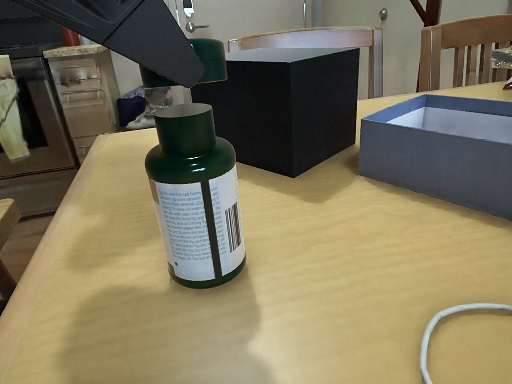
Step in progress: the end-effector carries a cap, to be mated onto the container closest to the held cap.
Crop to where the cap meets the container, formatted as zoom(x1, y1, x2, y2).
zoom(110, 50, 260, 200)
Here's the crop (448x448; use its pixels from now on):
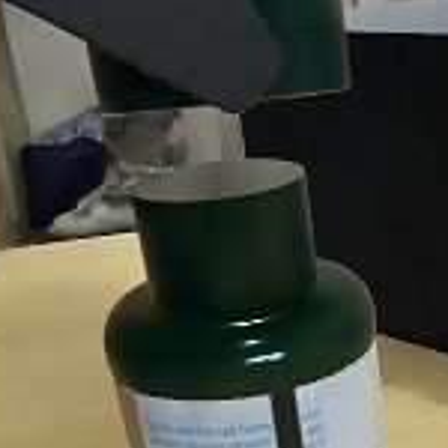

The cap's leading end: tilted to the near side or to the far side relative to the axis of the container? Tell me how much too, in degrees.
8° to the near side

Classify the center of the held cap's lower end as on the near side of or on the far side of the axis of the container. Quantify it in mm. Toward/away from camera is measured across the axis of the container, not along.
Unclear from this view: probably between 25.0 mm to the near side and 14.0 mm to the near side. A closer look or another angle would help.

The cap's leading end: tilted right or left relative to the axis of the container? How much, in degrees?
0°

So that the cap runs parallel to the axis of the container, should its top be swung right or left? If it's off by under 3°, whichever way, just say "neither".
neither
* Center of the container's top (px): (218, 178)
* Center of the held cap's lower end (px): (228, 103)
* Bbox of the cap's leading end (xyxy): [102, 89, 351, 117]
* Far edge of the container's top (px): (216, 161)
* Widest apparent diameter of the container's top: 178 px
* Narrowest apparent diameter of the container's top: 38 px
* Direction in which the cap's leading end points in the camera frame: [0.10, 0.94, 0.32]
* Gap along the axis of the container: 15.0 mm
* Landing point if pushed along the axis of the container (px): (243, 195)
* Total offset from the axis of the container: 15.8 mm
